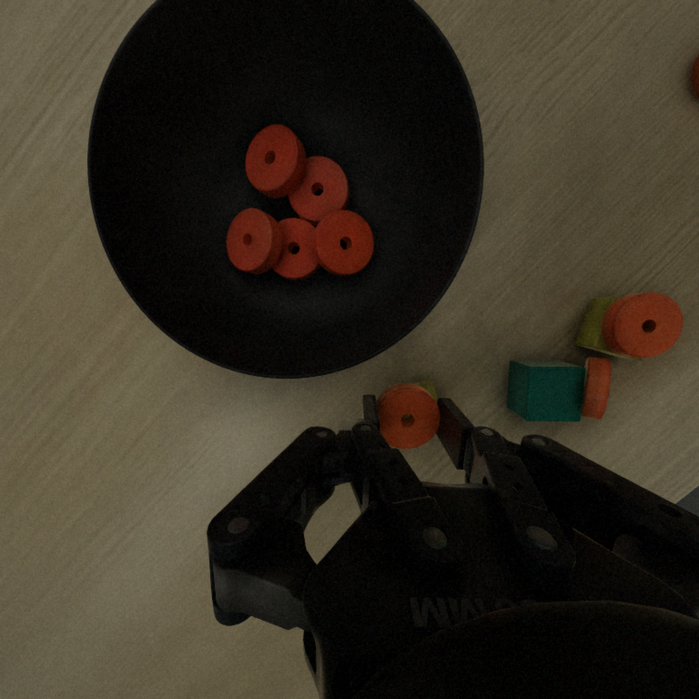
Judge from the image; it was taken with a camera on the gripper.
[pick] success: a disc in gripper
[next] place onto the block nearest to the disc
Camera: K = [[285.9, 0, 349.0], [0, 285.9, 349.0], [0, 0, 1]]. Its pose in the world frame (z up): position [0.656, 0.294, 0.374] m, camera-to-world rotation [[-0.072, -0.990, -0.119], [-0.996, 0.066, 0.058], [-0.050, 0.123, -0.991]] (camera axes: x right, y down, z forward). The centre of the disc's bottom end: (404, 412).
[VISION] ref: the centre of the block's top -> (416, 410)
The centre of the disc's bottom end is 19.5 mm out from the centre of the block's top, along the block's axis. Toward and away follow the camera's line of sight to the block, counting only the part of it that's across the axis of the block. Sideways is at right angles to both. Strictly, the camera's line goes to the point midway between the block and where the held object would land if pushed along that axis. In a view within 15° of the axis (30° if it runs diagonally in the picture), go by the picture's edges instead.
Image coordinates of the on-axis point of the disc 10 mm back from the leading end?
(407, 420)

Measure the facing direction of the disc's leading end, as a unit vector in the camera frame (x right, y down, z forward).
[0.00, -0.23, 0.97]

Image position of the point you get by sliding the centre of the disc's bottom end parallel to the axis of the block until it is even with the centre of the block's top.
(400, 401)

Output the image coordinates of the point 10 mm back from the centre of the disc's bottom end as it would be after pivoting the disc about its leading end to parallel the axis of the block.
(406, 418)

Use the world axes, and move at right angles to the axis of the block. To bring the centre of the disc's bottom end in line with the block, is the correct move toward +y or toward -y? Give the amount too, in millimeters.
-y, 10.4 mm

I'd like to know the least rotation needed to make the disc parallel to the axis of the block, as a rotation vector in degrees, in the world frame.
[-2, 6, 0]

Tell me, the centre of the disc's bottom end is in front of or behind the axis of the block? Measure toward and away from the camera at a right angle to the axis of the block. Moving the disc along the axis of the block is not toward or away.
in front

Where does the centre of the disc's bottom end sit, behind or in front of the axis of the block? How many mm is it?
in front, 9.8 mm

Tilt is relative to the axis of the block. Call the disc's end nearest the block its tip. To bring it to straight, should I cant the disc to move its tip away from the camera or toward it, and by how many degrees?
Tip away from the camera, 6.8°

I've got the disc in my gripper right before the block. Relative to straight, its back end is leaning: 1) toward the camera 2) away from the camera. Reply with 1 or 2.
2

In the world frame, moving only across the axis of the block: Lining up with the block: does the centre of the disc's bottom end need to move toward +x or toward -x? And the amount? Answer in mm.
-x, 6.4 mm

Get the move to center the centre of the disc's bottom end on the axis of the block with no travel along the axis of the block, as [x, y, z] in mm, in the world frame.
[-6.4, -10.4, 0.0]
